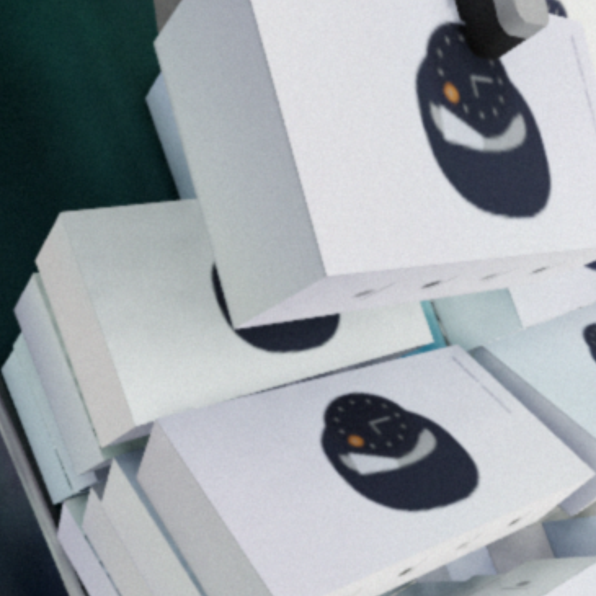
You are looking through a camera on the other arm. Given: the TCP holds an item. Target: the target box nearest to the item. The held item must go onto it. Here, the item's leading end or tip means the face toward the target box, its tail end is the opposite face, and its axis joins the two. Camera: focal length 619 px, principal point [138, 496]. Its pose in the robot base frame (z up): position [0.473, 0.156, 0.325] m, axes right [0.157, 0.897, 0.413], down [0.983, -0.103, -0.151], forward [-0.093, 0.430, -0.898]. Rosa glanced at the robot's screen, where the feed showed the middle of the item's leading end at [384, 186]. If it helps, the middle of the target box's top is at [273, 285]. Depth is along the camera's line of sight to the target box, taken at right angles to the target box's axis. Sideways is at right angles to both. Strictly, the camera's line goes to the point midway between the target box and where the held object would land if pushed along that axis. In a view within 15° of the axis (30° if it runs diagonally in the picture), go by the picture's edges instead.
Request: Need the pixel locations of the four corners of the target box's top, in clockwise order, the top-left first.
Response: [59, 210], [376, 179], [434, 342], [135, 427]
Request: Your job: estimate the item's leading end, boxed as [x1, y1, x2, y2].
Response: [153, 42, 539, 329]
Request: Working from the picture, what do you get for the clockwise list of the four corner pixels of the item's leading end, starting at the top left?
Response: [153, 42], [487, 89], [539, 282], [233, 329]
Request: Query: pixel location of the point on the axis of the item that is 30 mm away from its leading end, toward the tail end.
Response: [470, 129]
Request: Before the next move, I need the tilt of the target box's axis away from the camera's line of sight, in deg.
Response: 45.4 degrees
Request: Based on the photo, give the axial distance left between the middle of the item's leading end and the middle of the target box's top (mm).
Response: 53.4 mm
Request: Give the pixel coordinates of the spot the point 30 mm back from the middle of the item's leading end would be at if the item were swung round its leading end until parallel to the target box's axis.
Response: [464, 124]
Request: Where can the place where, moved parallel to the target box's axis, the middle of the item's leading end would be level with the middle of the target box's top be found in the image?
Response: [284, 264]
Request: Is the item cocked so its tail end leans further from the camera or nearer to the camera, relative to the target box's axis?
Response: further
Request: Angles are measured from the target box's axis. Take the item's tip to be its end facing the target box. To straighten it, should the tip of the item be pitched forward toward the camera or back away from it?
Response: The tip should be pitched back away from the camera.
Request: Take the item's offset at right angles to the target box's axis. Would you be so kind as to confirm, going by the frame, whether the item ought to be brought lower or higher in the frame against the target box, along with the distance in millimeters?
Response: Lower, 4.0 mm
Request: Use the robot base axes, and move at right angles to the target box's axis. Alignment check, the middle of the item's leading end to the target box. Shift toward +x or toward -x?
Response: +x
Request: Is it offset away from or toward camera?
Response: Away
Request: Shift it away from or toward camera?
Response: Toward
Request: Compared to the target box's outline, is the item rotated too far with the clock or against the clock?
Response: with
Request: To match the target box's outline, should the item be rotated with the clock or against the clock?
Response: against
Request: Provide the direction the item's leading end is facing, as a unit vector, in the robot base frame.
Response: [-0.04, -0.07, -1.00]
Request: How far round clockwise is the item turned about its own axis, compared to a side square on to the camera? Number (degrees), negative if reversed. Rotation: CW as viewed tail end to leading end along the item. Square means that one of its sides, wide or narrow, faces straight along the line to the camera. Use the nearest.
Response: +20.3
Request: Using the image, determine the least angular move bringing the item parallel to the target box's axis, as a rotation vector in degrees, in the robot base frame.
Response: [4, -2, 0]
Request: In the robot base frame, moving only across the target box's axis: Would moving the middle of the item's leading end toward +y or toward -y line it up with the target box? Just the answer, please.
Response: -y
